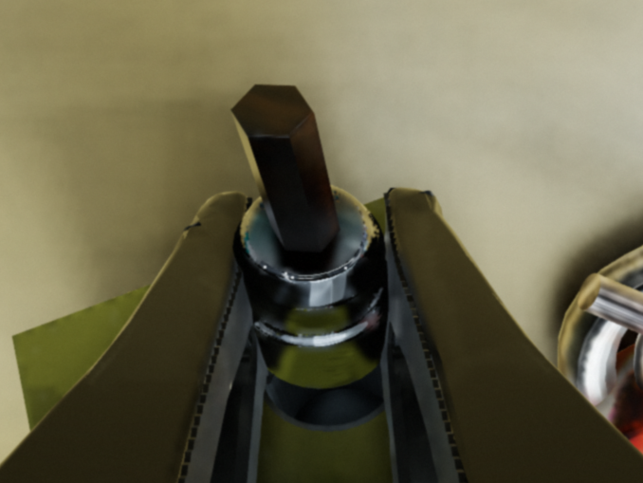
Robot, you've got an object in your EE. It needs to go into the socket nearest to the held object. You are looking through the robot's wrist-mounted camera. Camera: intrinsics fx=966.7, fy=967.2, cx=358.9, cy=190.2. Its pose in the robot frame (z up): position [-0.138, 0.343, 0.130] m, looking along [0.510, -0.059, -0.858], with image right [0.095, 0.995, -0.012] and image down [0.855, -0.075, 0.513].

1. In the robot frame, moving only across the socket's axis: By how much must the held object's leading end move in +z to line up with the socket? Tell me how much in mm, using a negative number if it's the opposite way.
0
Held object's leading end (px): (319, 328)
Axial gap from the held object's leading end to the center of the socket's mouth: 10 mm
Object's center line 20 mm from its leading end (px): (304, 250)
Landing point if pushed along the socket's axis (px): (329, 364)
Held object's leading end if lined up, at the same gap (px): (317, 328)
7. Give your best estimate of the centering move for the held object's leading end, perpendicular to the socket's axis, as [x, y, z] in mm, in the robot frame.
[0.0, -0.2, 0.0]
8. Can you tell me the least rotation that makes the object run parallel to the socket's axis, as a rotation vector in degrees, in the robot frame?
[1, -4, 3]
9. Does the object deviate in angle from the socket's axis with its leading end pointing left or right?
Left
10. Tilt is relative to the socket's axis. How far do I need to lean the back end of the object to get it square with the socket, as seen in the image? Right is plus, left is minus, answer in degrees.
-2°
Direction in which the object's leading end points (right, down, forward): [0.03, 0.49, 0.87]
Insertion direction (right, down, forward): [0.09, 0.55, 0.83]
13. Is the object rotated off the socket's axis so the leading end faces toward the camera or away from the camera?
Away
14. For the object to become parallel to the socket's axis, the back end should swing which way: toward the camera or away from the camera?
Away
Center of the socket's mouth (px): (327, 363)
